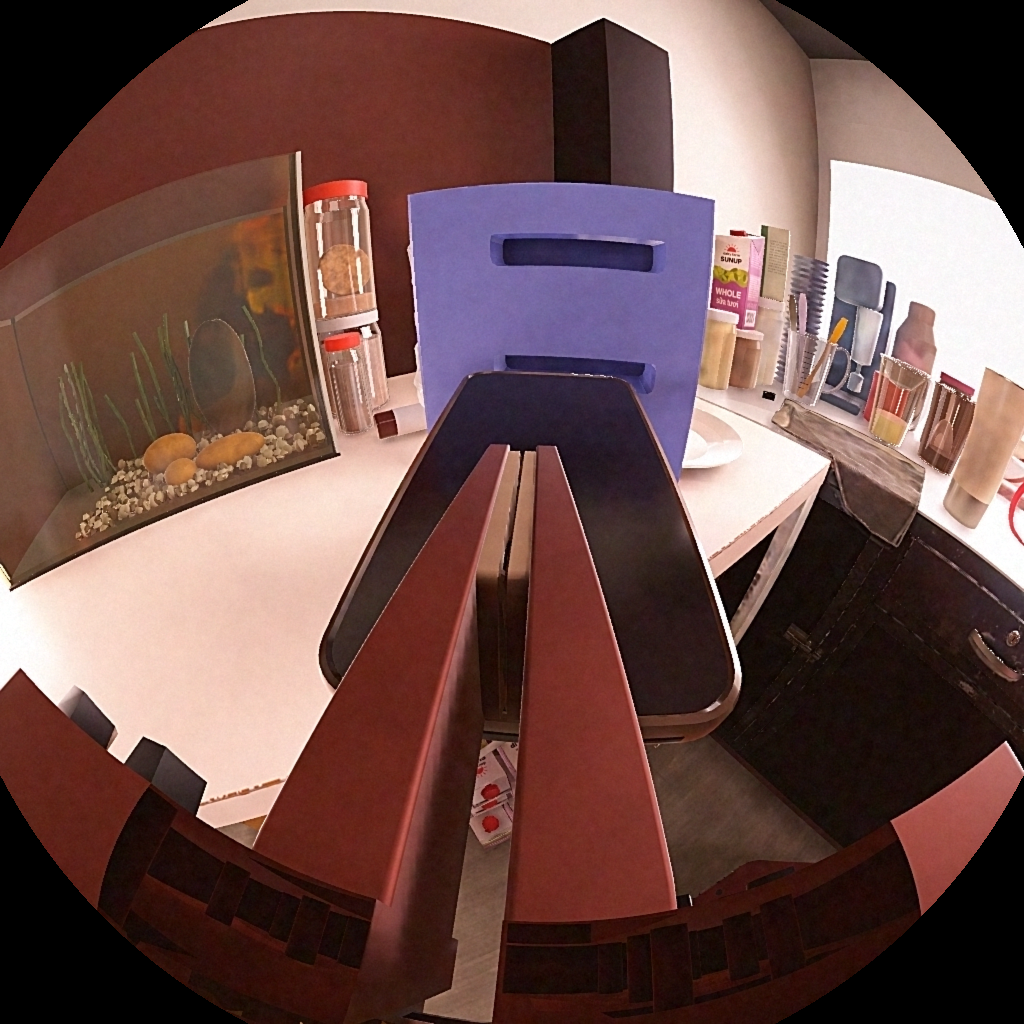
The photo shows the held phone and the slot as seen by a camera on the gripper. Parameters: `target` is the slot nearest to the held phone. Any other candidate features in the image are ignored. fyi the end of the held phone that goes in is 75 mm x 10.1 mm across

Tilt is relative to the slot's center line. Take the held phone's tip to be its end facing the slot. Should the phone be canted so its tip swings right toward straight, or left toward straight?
Right
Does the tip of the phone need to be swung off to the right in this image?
Yes.
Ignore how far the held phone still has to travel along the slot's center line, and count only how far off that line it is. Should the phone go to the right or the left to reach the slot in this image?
The right
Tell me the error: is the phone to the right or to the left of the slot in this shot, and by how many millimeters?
To the left, 12.1 millimeters
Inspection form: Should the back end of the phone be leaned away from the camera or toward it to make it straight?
The back end should be leaned 2.4° toward the camera.
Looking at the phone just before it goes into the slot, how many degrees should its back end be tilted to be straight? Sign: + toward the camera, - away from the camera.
+2.4°
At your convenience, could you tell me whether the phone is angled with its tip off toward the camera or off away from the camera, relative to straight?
Toward
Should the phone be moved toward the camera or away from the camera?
toward the camera
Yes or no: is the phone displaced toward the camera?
No
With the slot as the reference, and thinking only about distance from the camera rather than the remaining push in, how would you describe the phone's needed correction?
Closer to the camera
